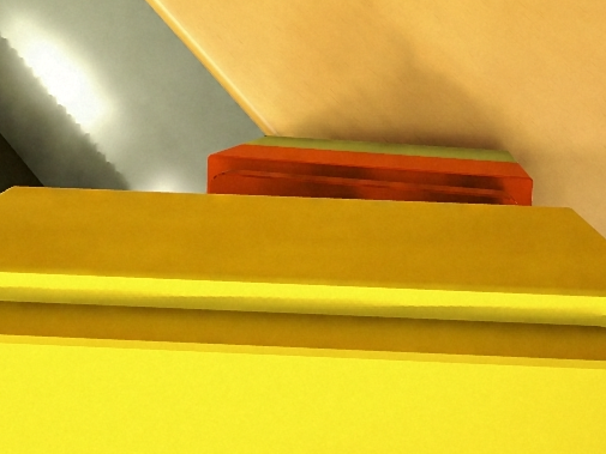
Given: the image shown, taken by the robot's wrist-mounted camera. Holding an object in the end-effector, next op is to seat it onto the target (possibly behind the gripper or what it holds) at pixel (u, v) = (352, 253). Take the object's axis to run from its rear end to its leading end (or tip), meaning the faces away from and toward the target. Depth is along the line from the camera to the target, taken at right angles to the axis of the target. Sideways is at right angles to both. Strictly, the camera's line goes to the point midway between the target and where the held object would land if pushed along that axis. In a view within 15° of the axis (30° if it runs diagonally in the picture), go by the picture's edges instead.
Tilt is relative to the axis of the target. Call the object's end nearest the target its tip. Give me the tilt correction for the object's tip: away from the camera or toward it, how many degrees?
Away from the camera, 2.0°

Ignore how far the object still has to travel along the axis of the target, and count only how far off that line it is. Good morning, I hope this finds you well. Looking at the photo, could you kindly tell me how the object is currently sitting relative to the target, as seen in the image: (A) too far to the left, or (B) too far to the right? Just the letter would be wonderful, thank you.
A

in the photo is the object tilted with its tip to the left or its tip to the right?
left

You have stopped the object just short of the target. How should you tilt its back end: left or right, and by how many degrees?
Left, 13.8°

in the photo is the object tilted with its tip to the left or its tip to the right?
left

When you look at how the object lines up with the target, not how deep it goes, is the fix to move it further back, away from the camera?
Yes

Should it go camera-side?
No.
